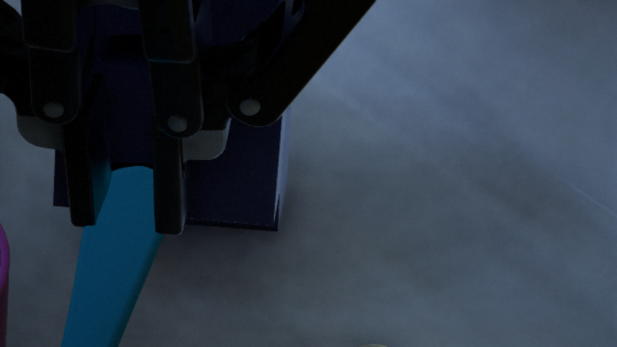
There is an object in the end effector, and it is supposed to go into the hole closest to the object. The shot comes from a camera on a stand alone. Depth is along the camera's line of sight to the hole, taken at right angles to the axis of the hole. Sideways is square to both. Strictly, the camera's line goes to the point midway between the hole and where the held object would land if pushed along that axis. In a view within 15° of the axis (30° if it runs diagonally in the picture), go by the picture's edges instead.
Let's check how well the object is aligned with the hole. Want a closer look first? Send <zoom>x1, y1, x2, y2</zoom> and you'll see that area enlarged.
<zoom>0, 17, 330, 347</zoom>
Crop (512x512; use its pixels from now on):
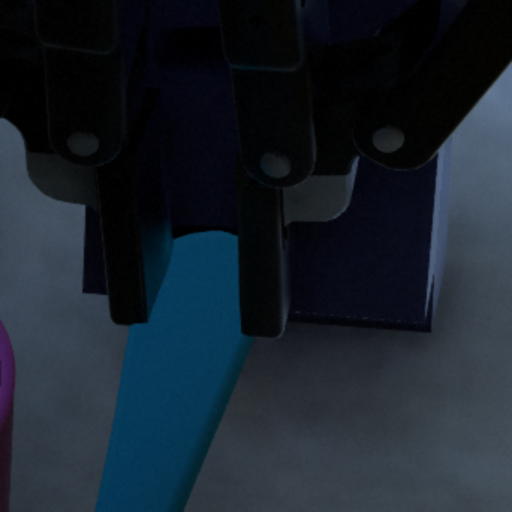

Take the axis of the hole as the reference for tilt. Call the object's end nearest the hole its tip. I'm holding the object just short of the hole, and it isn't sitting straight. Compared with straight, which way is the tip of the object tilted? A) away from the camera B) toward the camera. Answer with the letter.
B

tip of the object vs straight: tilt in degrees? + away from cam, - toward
-22°

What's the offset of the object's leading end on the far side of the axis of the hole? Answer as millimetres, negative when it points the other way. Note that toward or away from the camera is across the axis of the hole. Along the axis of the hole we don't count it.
-2.8

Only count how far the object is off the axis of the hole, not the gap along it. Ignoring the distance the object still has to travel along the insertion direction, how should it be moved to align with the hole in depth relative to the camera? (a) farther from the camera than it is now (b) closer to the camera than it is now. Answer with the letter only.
a

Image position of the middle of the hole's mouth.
(216, 249)

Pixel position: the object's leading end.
(219, 239)

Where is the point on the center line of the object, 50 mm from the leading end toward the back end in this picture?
(165, 421)

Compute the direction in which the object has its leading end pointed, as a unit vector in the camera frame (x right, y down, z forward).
[0.08, -0.61, 0.79]

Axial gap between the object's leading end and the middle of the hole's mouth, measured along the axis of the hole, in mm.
2.5 mm

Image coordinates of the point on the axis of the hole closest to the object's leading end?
(214, 253)

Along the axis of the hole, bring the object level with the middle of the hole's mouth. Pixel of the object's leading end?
(221, 236)

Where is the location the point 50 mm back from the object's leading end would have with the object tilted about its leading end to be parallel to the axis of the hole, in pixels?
(173, 316)

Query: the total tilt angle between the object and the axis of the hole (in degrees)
23°
